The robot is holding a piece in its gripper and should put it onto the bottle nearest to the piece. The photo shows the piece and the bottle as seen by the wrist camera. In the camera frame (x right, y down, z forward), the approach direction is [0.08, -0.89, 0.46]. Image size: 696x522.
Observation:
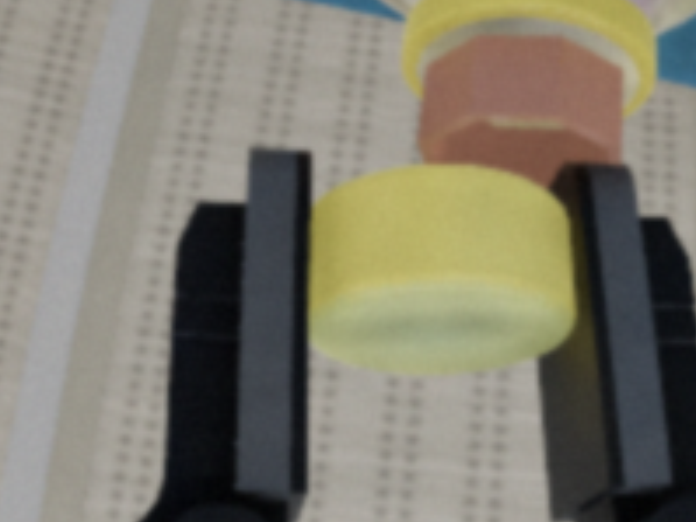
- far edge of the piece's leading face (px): [435, 271]
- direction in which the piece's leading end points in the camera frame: [-0.04, -0.88, 0.48]
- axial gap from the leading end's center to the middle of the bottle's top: 7.1 mm

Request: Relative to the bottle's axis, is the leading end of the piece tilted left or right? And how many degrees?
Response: left, 7°
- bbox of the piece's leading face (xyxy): [303, 158, 567, 270]
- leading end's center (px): [435, 220]
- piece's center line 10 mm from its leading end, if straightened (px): [426, 305]

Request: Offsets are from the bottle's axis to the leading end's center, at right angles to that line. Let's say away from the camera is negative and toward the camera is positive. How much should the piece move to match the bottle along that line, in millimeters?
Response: +1.9 mm

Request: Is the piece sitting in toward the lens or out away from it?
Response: out
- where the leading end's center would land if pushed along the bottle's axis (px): [441, 163]
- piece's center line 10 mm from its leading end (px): [437, 305]
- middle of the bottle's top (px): [522, 163]

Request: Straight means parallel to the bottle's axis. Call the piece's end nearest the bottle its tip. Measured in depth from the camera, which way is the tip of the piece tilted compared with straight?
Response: Away from the camera

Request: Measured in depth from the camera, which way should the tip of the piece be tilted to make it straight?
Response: Toward the camera
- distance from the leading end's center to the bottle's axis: 9.3 mm
